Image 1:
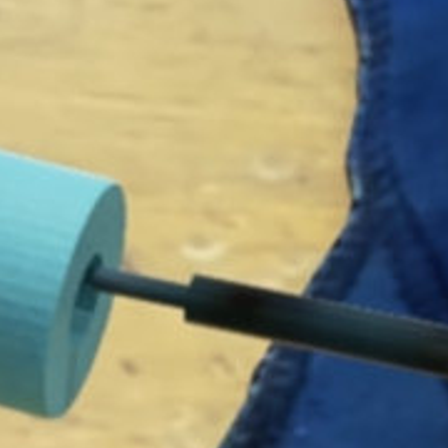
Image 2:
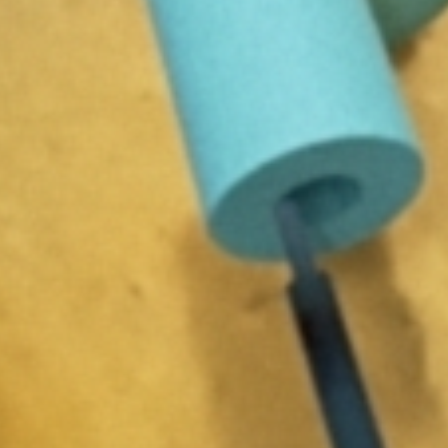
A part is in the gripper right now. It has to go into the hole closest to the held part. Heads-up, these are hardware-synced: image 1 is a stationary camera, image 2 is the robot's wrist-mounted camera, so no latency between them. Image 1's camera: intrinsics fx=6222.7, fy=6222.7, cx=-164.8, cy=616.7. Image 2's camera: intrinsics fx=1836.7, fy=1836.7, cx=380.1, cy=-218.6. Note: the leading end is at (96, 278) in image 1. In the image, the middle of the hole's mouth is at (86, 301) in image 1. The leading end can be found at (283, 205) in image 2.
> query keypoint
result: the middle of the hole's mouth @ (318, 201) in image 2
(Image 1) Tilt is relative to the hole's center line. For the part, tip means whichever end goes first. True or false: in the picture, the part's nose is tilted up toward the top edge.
False

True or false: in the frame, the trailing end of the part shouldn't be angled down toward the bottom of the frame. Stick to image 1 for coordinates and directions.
False

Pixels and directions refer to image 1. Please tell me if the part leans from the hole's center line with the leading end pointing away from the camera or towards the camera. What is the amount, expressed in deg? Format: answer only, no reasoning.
0 degrees

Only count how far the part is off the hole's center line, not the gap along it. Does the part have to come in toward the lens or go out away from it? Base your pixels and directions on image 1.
out
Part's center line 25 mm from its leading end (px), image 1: (355, 330)
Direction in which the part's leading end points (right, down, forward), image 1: [-0.95, -0.20, 0.25]
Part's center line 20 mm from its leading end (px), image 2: (341, 383)
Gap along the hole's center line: 1.5 mm
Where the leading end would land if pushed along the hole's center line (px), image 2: (279, 193)
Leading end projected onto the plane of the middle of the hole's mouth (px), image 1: (81, 274)

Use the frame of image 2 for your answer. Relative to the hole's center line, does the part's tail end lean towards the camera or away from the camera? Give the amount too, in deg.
Towards, 3 degrees

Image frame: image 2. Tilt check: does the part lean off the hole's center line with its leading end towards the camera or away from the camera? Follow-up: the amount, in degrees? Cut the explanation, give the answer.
Away, 3 degrees
